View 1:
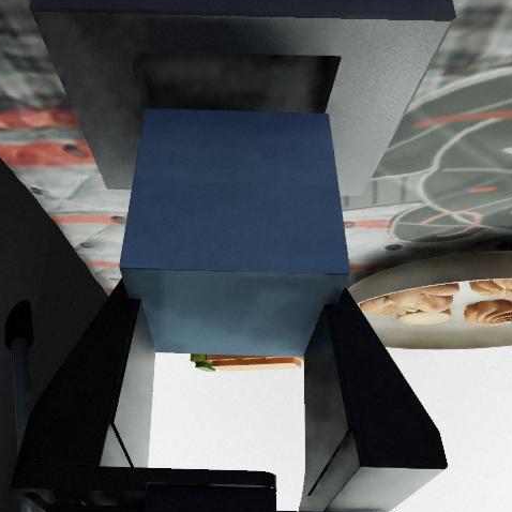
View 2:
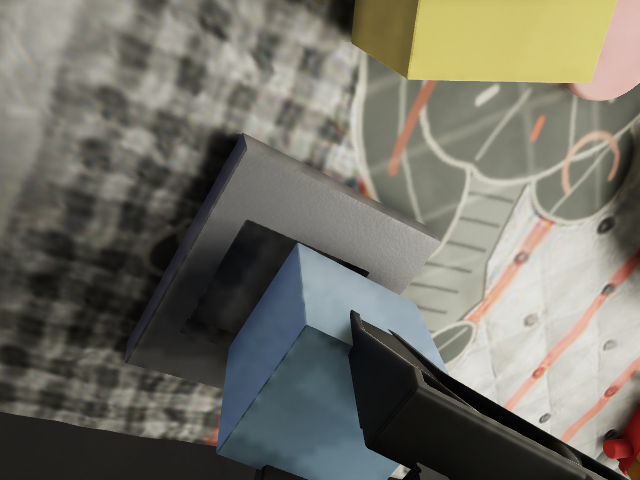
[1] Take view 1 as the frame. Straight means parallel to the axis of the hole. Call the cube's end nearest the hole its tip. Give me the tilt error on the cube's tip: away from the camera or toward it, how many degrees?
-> Away from the camera, 10°
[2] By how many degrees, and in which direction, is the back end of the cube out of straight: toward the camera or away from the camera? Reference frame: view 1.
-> 10°, toward the camera
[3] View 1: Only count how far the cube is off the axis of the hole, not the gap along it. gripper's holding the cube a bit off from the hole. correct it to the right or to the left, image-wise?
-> to the left
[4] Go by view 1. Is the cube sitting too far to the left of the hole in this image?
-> No
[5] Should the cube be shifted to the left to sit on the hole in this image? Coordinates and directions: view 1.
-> Yes
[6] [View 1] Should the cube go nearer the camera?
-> Yes
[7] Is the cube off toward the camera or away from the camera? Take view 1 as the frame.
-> away from the camera
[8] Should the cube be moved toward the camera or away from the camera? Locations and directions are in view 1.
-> toward the camera
